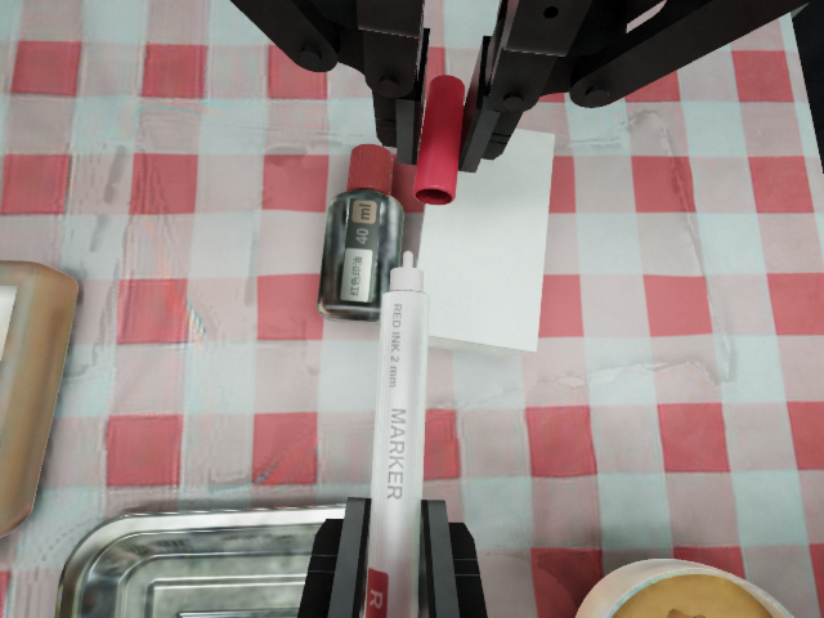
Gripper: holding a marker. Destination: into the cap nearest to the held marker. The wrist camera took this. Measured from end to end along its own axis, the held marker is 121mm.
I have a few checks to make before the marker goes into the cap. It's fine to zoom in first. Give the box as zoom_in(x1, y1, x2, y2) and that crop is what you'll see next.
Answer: zoom_in(280, 110, 560, 390)
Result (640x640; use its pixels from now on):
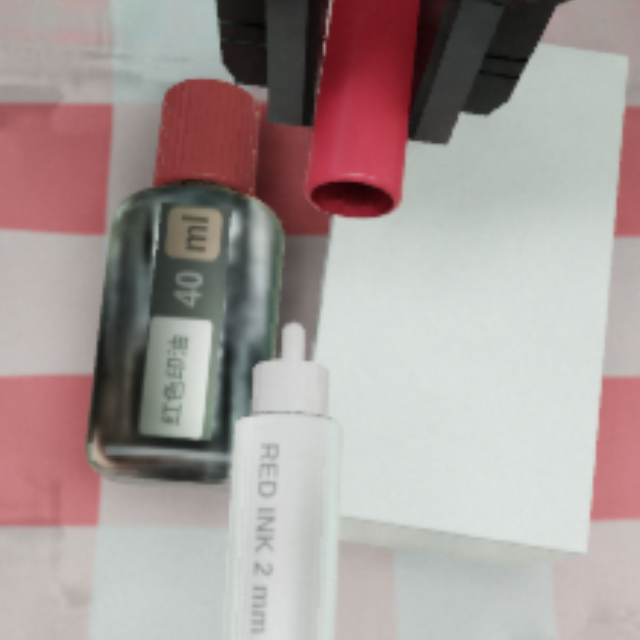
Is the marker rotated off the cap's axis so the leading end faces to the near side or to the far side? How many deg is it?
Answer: far side, 1 degree
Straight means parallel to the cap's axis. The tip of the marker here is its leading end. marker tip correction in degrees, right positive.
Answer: 4
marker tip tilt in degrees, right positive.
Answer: -4
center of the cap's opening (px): (352, 200)
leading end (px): (294, 322)
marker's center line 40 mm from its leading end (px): (279, 612)
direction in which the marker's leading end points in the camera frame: [0.05, -0.98, 0.19]
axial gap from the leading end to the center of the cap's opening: 19 mm
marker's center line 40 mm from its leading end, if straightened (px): (257, 611)
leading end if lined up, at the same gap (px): (337, 328)
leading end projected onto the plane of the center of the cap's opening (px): (310, 194)
